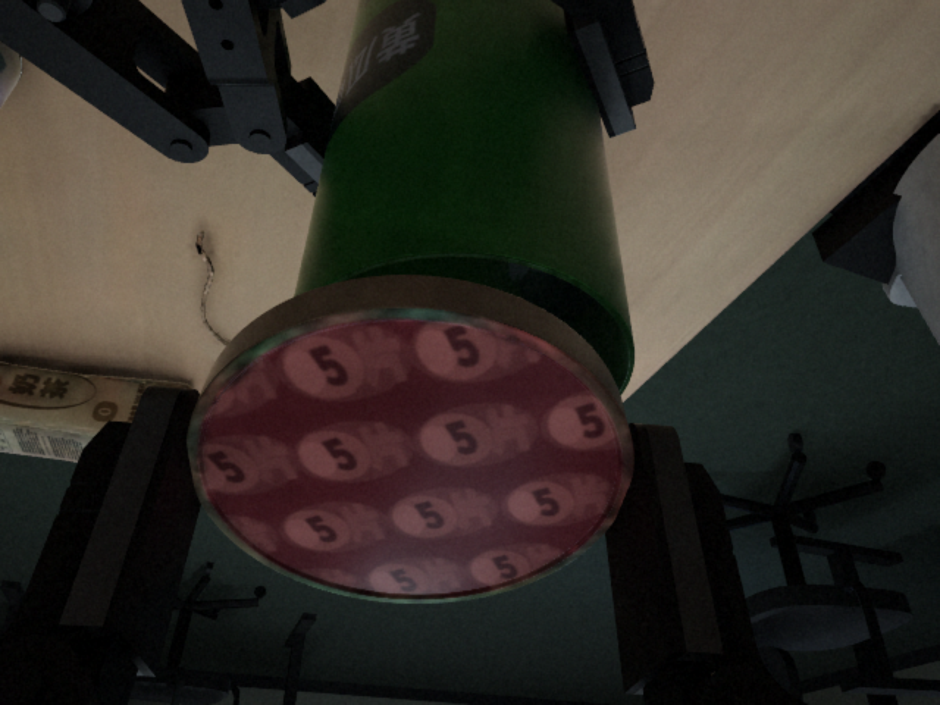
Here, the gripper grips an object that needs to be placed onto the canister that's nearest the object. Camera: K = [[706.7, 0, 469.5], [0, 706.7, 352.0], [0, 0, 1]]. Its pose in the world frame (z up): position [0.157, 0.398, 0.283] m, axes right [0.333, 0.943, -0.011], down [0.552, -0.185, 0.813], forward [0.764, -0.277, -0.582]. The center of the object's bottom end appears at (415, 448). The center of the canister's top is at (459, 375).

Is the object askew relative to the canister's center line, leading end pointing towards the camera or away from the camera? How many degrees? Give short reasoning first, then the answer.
Leading end at (415, 448)
10 mm back along its center line: (412, 495)
If it were straight, that would be at (411, 504)
The difference has a component of 6.6 px towards the camera
At about 2.57 px/mm, that's 6.6 / 2.57 = 2.6 mm
Its rear end leans asin(2.6 / 10) = 15° that way, so its leading end points away from the camera
Answer: 15° away
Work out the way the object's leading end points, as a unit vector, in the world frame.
[0.23, -0.11, -0.97]
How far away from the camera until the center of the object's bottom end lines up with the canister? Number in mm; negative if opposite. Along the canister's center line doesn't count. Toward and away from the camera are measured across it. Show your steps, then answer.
Leading end at (415, 448), canister at (459, 375)
Gap along the axis ≈ 19.1 mm
Pushed straight on, it lands at (421, 356)
Its miss has a component of 16.7 px towards the camera
Scale that way ≈ 2.99 px/mm
Offset = 16.7 / 2.99 = 5.6 mm
Answer: +5.6
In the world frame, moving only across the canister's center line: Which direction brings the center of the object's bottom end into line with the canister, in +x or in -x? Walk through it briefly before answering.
Move right ≈ 7.4 mm, along [0.39, 0.92, 0.00]
Move away from the camera ≈ 5.6 mm, along [0.92, -0.39, 0.00]
x: 7.4 × 0.39 + 5.6 × 0.92 = 8.0 mm
Answer: +x
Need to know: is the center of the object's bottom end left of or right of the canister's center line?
left
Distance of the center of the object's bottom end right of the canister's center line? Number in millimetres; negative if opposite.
-7.4
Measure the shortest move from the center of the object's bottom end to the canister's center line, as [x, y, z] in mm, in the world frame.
[8.0, 4.7, 0.0]
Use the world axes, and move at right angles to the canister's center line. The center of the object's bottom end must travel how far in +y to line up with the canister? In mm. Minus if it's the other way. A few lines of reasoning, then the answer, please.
Move right ≈ 7.4 mm, along [0.39, 0.92, 0.00]
Move away from the camera ≈ 5.6 mm, along [0.92, -0.39, 0.00]
y: 7.4 × 0.92 + 5.6 × -0.39 = 4.6 mm
Answer: +4.6
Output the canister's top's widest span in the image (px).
353
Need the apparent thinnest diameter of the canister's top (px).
200
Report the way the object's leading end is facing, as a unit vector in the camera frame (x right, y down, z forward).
[-0.01, -0.64, 0.77]
